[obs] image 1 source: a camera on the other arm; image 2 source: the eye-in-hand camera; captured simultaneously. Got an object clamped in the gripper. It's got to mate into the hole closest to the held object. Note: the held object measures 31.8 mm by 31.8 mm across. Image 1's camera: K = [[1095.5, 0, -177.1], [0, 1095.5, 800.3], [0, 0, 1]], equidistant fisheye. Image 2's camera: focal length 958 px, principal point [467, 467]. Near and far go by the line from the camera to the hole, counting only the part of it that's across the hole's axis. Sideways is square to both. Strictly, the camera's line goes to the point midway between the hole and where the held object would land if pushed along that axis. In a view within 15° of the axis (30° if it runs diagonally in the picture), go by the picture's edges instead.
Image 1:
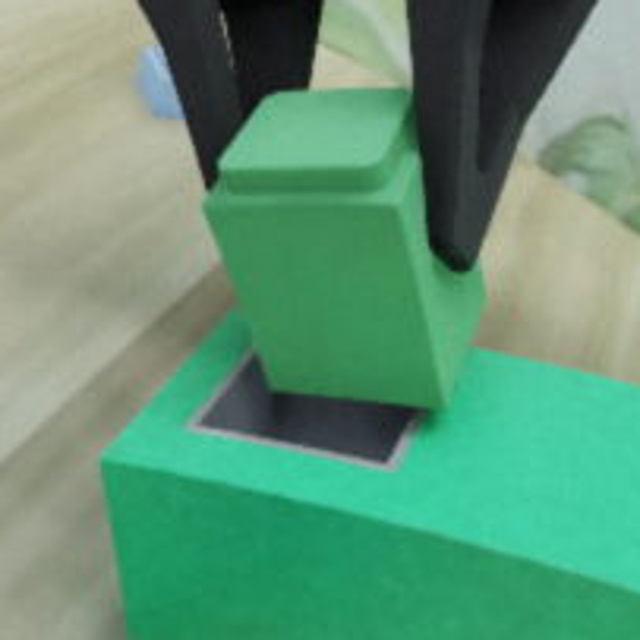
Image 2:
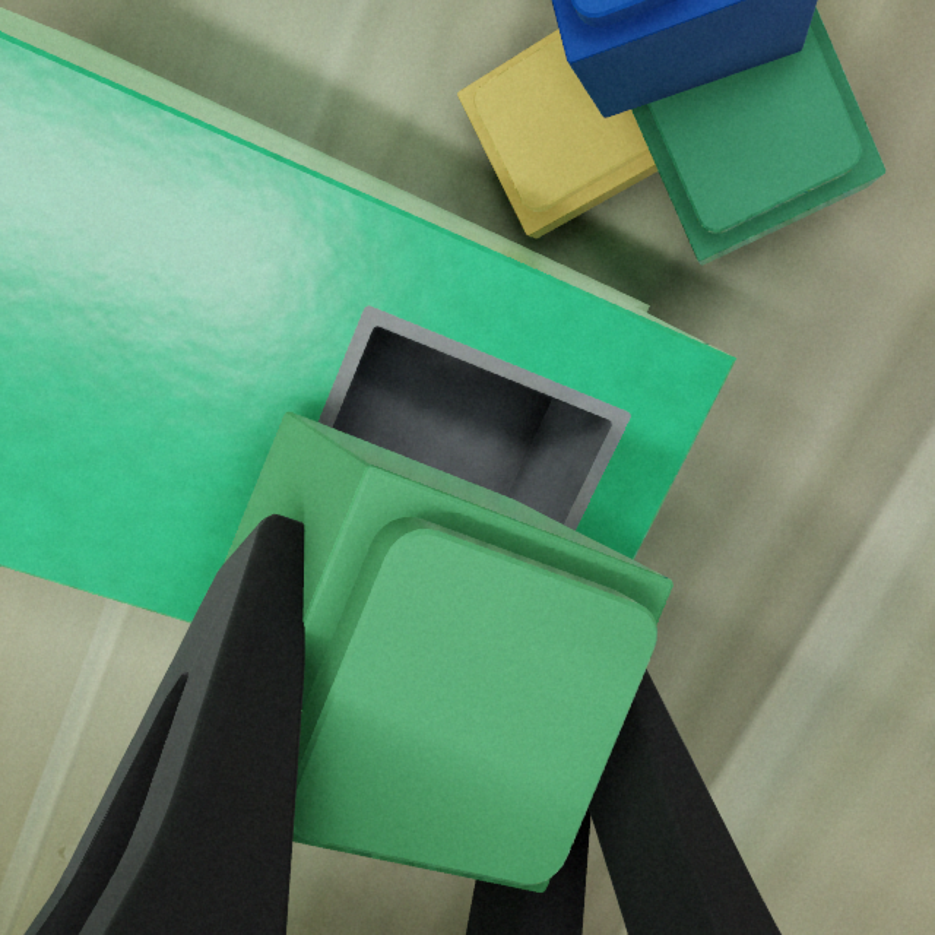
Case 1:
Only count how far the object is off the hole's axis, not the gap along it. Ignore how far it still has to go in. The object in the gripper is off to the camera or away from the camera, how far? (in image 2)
Away from the camera, 6.0 mm.

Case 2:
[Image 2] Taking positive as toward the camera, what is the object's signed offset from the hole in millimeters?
-6.0 mm

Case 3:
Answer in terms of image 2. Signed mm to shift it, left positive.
-13.3 mm

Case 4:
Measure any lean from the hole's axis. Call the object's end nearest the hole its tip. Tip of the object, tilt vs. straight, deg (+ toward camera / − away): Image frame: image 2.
-6°

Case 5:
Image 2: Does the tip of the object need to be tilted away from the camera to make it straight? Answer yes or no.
no

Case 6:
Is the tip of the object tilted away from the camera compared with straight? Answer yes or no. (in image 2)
yes

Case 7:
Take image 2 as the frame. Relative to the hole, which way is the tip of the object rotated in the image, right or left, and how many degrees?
Left, 13 degrees

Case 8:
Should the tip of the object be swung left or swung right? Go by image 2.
It should be swung right.

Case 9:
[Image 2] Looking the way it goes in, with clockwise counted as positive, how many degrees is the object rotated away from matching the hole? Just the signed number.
+2

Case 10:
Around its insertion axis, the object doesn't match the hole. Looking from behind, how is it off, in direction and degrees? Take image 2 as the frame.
Clockwise by 2°
